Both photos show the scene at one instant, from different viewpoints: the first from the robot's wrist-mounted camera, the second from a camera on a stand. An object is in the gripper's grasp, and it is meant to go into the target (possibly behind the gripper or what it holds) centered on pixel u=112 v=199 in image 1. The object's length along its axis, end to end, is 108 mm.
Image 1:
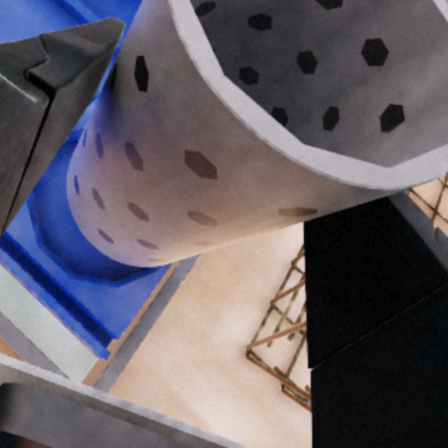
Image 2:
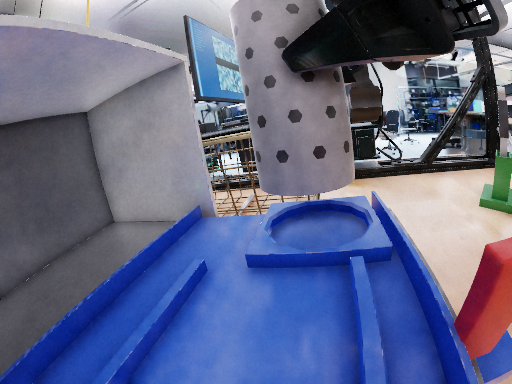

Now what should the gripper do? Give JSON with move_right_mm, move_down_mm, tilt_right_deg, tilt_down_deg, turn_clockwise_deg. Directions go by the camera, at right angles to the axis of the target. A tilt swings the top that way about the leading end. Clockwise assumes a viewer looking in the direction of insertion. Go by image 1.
{"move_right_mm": -7.1, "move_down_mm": 0.4, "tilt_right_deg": 0, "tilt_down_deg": 0, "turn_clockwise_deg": 0}
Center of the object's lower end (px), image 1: (144, 184)
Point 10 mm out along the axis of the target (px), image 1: (117, 193)
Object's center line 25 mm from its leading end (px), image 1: (166, 164)
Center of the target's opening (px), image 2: (318, 219)
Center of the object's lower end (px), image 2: (307, 180)
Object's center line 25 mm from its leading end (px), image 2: (302, 139)
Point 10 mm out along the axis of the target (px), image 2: (317, 204)
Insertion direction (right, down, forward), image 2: [0.17, 0.94, 0.28]
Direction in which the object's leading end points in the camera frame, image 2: [0.17, 0.95, 0.28]
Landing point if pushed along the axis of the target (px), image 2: (311, 216)
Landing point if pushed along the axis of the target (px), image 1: (128, 199)
